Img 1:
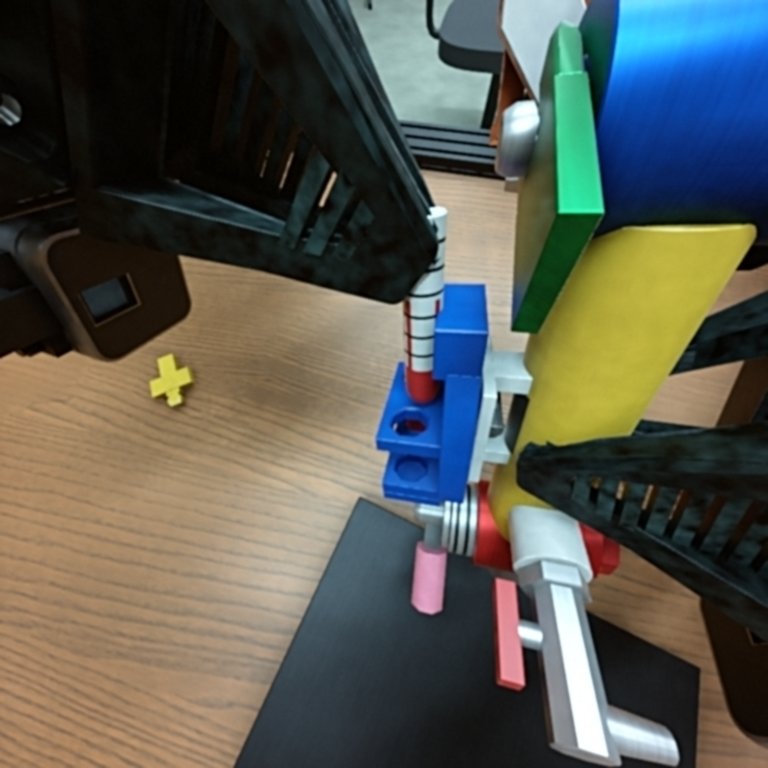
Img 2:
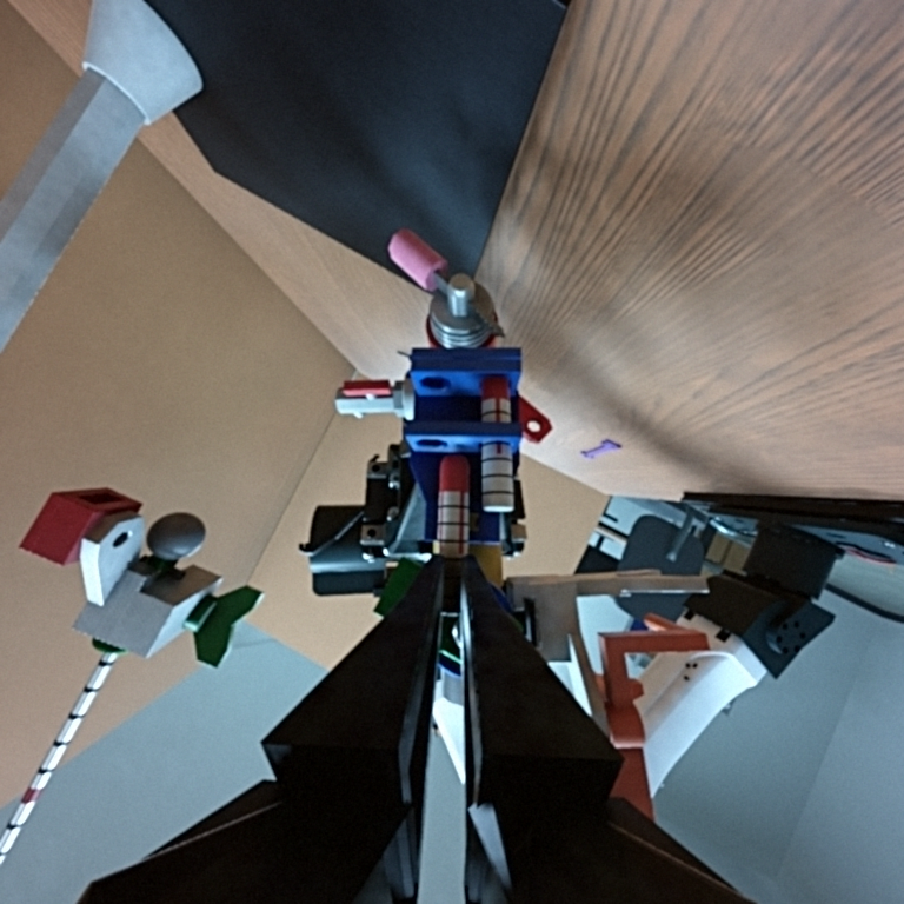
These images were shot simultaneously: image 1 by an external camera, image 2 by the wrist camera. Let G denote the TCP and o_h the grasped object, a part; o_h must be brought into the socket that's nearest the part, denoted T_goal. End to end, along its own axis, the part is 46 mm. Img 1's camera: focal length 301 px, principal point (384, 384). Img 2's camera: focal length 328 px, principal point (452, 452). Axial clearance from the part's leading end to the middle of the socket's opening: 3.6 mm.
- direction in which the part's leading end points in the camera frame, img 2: [0.03, -0.97, 0.26]
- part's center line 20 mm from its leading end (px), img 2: (453, 519)
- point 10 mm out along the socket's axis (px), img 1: (408, 394)
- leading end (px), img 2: (455, 456)
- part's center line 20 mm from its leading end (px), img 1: (422, 333)
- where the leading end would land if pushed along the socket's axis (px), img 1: (422, 404)
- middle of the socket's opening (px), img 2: (432, 443)
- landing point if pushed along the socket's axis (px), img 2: (455, 446)
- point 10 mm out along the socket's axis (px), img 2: (431, 474)
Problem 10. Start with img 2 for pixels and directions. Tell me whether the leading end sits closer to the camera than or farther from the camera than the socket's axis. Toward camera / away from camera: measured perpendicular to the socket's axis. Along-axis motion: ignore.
farther
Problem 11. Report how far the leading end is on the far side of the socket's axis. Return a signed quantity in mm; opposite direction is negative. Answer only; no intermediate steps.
2.0
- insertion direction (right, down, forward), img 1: [0.07, 0.77, 0.63]
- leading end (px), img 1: (422, 395)
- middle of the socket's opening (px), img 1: (409, 421)
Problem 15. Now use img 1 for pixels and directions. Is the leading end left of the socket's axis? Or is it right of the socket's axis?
right
